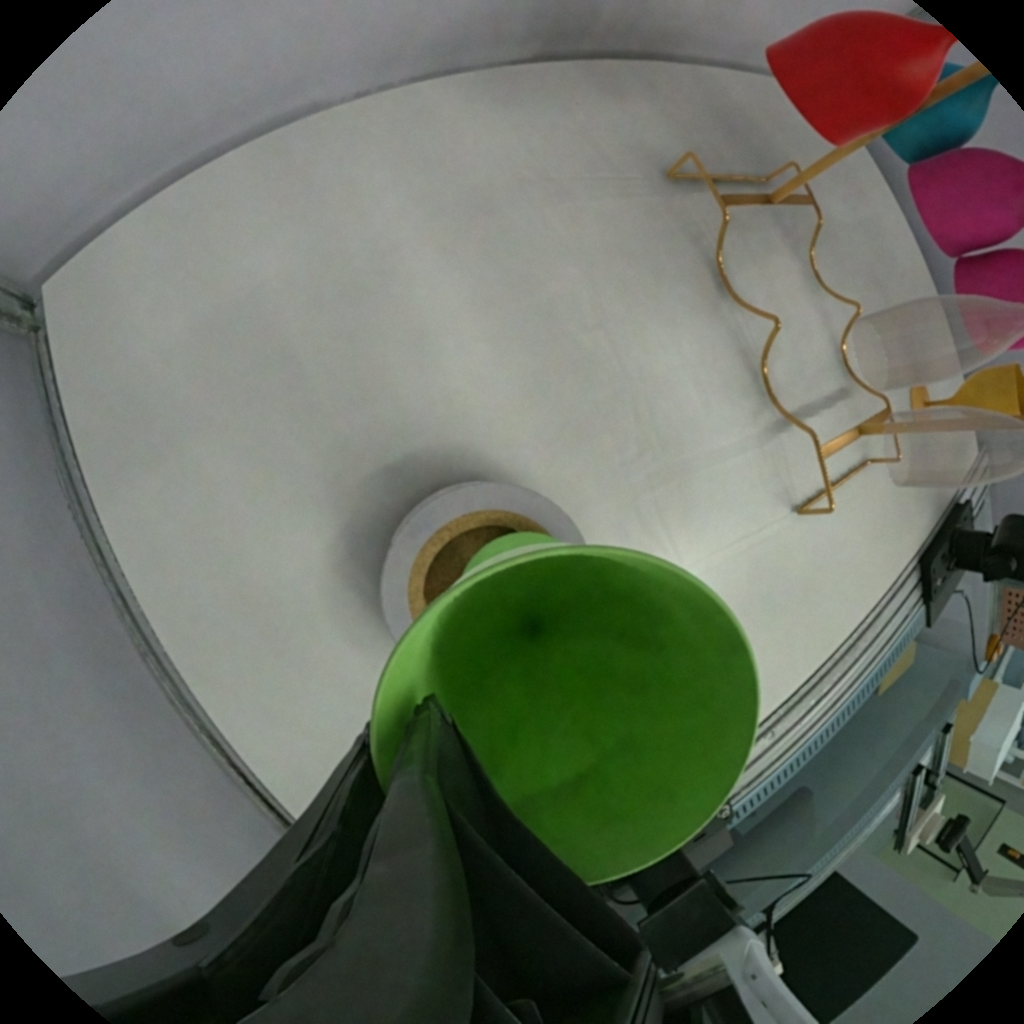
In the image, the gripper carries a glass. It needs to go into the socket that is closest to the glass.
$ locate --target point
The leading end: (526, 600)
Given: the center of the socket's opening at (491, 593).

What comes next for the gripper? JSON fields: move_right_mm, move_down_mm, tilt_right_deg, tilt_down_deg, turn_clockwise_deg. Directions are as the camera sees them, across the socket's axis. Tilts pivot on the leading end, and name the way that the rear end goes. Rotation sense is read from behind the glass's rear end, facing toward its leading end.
{"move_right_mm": -16.0, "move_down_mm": -0.4, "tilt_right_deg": 11, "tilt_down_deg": 5, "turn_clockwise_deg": 0}
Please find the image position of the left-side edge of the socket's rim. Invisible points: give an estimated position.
(423, 596)
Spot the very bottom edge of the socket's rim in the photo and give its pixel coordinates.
(492, 656)
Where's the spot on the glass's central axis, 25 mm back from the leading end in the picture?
(529, 609)
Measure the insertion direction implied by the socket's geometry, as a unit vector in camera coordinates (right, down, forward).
[-0.22, -0.07, 0.97]
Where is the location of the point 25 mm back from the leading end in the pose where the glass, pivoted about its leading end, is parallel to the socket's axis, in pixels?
(538, 613)
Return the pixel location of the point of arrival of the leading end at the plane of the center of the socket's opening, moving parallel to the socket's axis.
(518, 592)
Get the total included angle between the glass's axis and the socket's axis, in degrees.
12°
